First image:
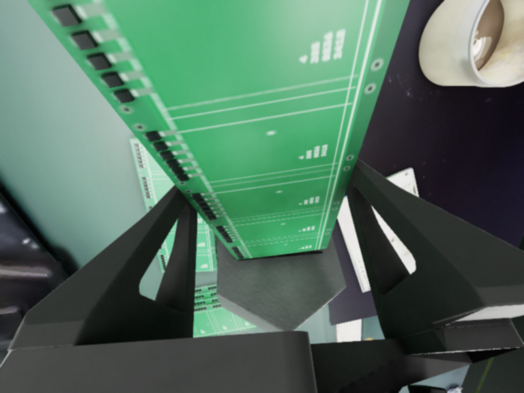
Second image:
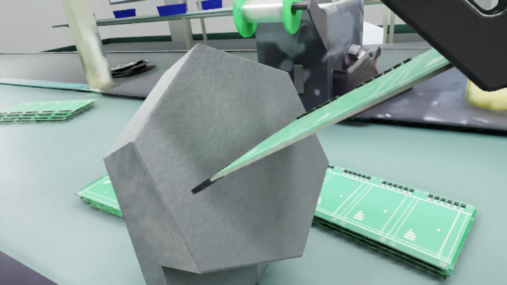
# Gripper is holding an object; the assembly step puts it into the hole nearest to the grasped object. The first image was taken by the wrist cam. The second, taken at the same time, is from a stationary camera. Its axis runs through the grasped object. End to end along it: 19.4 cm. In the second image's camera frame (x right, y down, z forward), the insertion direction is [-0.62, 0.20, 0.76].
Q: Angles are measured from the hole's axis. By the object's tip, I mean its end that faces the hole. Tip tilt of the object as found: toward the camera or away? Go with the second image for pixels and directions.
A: As found, the tip is tilted 9° toward the camera.

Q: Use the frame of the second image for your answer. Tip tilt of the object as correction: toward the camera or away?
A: As correction, the tip should be tilted 9° away from the camera.

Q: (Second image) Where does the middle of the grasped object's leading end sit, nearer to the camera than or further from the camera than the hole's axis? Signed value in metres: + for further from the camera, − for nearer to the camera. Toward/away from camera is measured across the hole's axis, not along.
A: -0.0014
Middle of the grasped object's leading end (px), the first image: (280, 253)
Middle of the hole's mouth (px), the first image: (278, 254)
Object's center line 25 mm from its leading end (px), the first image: (278, 244)
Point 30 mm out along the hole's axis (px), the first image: (282, 239)
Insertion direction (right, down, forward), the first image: [-0.04, 0.61, 0.79]
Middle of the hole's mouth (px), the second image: (253, 154)
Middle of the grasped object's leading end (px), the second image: (260, 144)
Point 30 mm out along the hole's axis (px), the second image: (293, 142)
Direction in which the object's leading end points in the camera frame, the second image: [-0.68, 0.36, 0.64]
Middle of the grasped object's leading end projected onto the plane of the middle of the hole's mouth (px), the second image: (249, 148)
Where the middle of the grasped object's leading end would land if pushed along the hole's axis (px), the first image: (279, 258)
